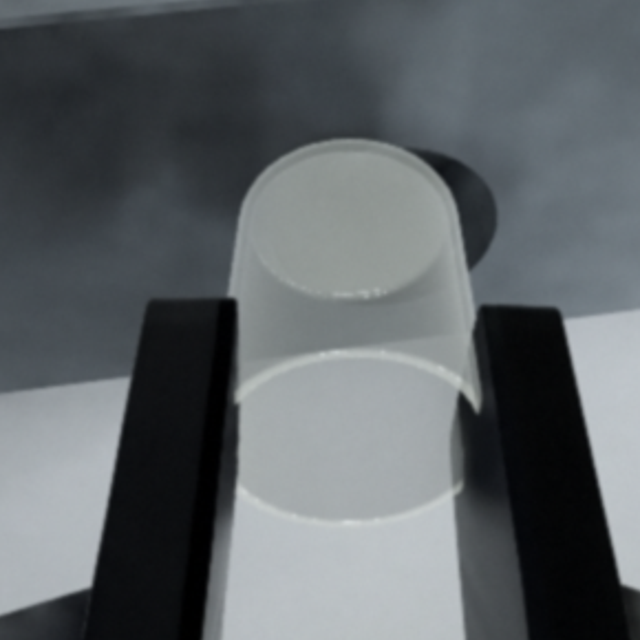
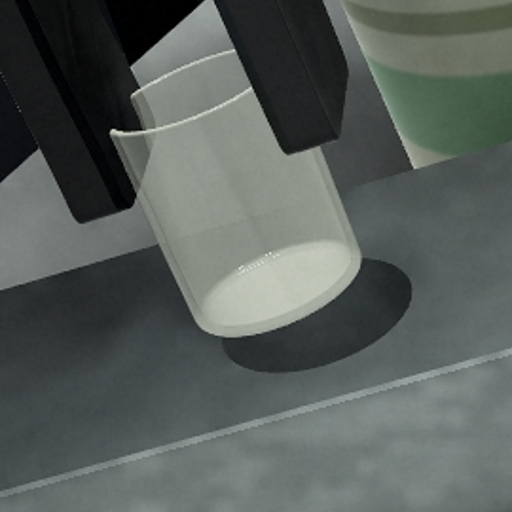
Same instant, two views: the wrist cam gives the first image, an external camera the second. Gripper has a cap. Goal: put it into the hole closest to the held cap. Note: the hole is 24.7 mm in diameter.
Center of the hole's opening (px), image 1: (386, 232)
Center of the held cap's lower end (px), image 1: (349, 222)
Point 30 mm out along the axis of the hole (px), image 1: (425, 474)
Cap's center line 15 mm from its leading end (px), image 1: (351, 326)
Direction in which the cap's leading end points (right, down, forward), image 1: [-0.08, -0.63, 0.77]
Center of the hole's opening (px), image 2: (316, 313)
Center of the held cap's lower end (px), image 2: (280, 291)
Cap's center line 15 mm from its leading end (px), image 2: (236, 188)
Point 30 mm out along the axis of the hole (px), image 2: (242, 103)
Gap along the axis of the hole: 2.0 mm
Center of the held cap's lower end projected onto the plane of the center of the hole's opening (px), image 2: (285, 304)
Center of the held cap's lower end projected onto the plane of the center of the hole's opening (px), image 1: (348, 209)

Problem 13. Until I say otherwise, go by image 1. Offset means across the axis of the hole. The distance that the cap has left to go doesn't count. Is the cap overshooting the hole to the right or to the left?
left

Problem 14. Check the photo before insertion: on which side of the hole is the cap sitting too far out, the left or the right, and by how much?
The left, 3.7 mm

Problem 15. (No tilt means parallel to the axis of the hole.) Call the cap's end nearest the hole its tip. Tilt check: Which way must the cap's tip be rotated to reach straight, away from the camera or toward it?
The tip must be rotated 6° toward the camera.

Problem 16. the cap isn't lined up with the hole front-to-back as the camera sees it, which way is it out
forward, toward the camera

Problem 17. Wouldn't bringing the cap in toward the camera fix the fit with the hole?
No

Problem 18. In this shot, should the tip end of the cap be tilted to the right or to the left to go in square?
It should be tilted to the left.

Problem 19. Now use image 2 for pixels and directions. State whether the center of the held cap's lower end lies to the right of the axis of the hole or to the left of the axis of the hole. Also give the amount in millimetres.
Left, 3.3 mm

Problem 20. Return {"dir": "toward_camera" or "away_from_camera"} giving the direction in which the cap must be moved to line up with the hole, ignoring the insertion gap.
{"dir": "toward_camera"}
